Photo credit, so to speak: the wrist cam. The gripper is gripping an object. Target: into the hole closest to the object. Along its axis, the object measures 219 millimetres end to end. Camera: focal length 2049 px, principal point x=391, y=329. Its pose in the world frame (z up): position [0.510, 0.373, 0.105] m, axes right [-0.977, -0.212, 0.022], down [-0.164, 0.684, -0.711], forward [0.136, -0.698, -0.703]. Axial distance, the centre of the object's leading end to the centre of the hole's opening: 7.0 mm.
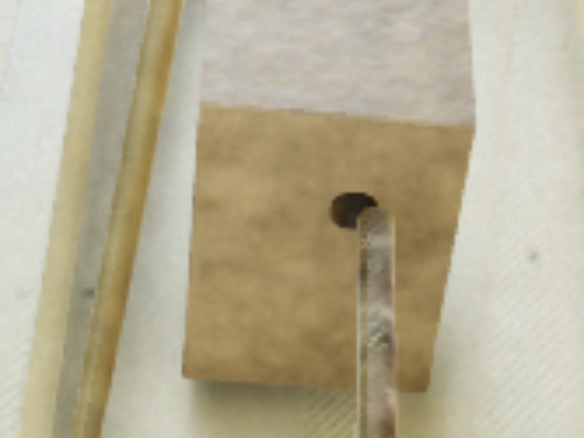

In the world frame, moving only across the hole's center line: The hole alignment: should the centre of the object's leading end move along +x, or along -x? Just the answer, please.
+x
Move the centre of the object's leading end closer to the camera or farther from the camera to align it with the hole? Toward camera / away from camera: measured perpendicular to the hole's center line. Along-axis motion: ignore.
Farther
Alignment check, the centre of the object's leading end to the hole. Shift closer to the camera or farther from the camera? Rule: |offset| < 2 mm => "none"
Farther
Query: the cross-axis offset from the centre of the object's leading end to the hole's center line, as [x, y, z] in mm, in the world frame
[2.9, 0.7, -4.9]
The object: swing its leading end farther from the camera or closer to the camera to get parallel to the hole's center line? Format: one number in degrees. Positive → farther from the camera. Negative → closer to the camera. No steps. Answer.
-1
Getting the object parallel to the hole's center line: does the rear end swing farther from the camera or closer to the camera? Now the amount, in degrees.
1° farther
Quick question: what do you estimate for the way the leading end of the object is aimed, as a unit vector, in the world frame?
[0.22, -0.98, -0.01]
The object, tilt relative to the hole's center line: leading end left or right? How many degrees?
0°
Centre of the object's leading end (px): x=375, y=218
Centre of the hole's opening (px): x=354, y=211
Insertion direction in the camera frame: [-0.01, -0.70, 0.71]
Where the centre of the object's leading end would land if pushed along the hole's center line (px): x=375, y=186
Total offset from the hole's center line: 5.7 mm
